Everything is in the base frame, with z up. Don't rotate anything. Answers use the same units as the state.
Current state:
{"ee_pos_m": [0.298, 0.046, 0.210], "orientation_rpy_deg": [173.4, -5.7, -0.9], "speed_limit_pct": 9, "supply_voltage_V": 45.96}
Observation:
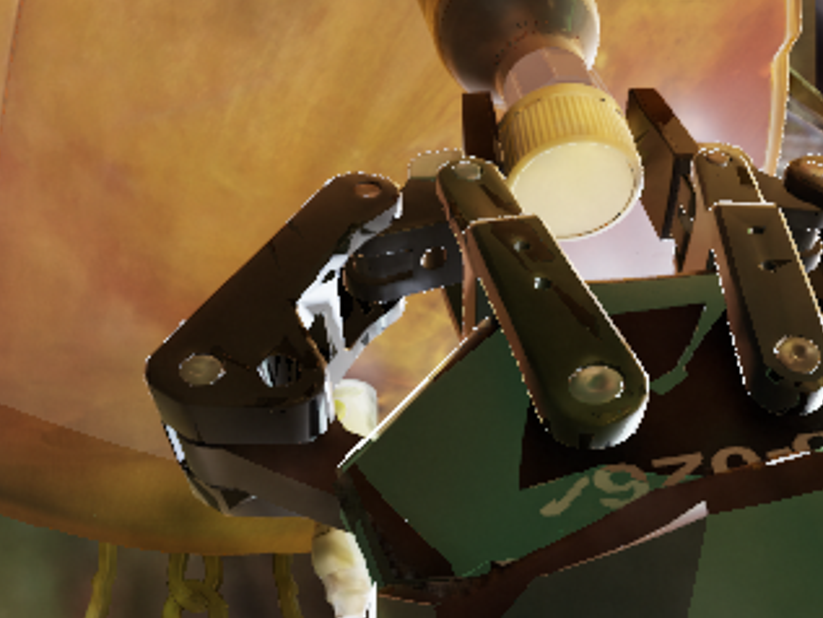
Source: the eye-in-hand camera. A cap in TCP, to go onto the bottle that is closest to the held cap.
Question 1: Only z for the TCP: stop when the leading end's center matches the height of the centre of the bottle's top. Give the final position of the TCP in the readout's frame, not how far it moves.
[0.298, 0.046, 0.201]

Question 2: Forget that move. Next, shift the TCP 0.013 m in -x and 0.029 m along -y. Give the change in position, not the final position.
[-0.013, -0.029, 0.000]

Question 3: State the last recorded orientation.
[173.4, -5.7, -0.9]
